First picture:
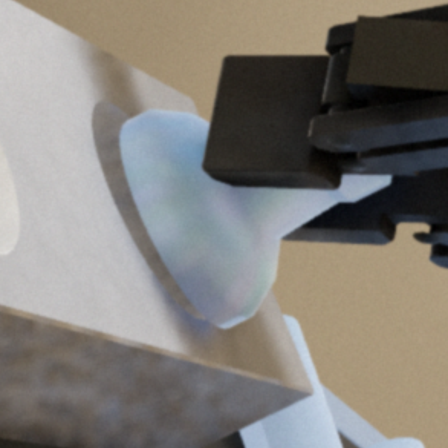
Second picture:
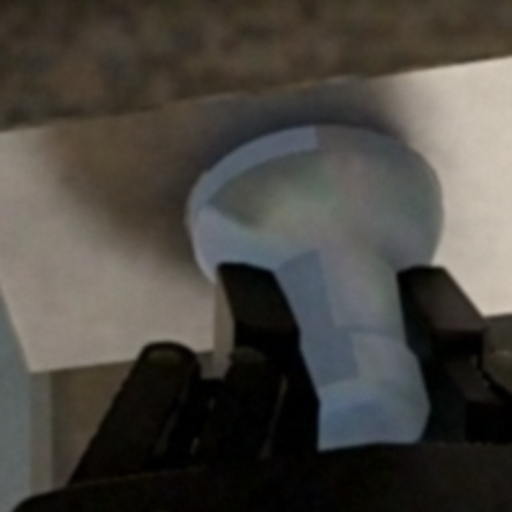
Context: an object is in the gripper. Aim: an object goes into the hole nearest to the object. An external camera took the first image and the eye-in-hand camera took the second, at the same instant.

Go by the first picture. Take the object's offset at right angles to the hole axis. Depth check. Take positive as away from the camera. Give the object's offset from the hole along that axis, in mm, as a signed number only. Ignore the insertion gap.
-1

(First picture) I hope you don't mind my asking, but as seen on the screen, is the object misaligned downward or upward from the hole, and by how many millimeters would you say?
Downward, 4 mm

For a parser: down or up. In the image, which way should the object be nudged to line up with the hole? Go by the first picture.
up
